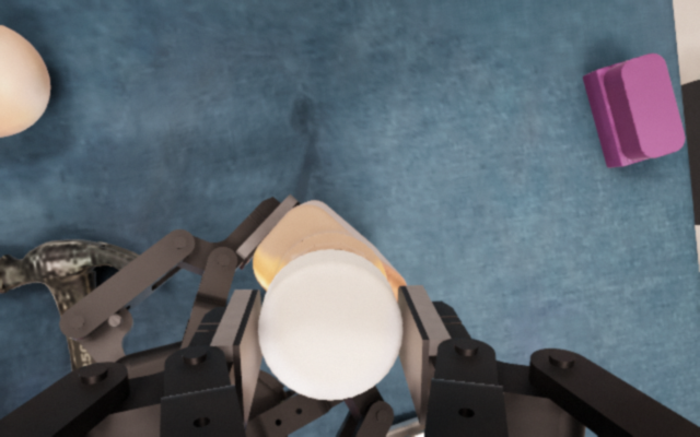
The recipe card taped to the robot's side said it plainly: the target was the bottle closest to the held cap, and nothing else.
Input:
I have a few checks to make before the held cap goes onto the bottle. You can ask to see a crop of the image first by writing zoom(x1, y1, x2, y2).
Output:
zoom(230, 170, 480, 420)
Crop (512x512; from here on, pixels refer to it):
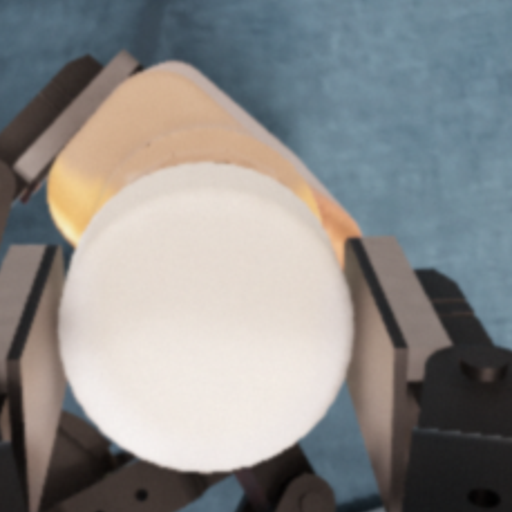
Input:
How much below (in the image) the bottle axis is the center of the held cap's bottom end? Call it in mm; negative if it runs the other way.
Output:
2.0
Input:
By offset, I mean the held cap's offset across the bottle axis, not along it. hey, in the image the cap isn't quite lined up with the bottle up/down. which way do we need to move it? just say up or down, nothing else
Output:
up
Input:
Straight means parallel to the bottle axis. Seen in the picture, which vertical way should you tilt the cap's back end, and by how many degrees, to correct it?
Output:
Up, 9°
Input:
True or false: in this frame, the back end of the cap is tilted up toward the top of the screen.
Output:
False
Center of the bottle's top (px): (208, 257)
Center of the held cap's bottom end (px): (206, 295)
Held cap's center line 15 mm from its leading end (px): (207, 336)
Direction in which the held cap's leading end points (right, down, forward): [-0.05, -0.19, 0.98]
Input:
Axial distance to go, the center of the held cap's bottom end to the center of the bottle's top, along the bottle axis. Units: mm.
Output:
Can't tell exactly when looking along the axis: probably 7 to 26 mm. A side view would help.
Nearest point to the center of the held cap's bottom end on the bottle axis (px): (210, 282)
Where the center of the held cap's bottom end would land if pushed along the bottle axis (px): (204, 269)
